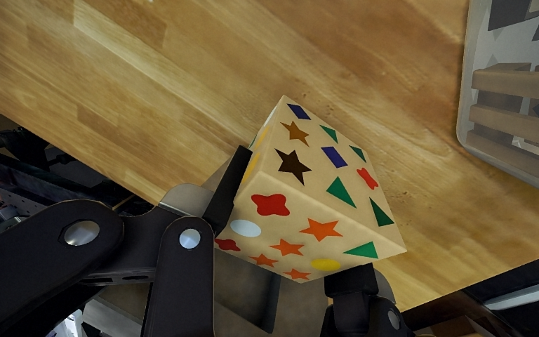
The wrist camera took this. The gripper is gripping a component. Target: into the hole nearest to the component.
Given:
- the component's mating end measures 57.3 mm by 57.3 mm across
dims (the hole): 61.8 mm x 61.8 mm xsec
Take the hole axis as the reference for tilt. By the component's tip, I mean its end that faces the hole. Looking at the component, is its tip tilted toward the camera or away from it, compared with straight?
away
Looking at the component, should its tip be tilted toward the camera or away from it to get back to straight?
toward
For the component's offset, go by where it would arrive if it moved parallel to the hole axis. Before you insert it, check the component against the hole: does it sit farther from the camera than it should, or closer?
Farther
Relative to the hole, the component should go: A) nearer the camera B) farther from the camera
A
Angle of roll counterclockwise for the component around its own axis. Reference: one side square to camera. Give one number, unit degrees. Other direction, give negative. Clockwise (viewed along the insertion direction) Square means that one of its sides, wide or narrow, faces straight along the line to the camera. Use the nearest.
31
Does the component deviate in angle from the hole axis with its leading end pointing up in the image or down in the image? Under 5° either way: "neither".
neither
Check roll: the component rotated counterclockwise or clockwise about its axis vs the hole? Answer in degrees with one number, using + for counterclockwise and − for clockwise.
9
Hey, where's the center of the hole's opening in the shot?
(240,246)
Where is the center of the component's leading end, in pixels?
(264,216)
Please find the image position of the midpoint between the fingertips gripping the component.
(293,185)
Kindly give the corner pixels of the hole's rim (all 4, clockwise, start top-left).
(220,188), (286,235), (273,336), (157,266)
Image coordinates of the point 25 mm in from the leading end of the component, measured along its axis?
(288,196)
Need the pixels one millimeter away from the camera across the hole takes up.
1.4
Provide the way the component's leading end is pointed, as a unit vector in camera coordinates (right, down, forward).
[-0.50, 0.59, 0.63]
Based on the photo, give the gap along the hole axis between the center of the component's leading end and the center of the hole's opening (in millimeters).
19.0
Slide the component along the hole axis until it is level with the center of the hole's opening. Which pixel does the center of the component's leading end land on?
(248,232)
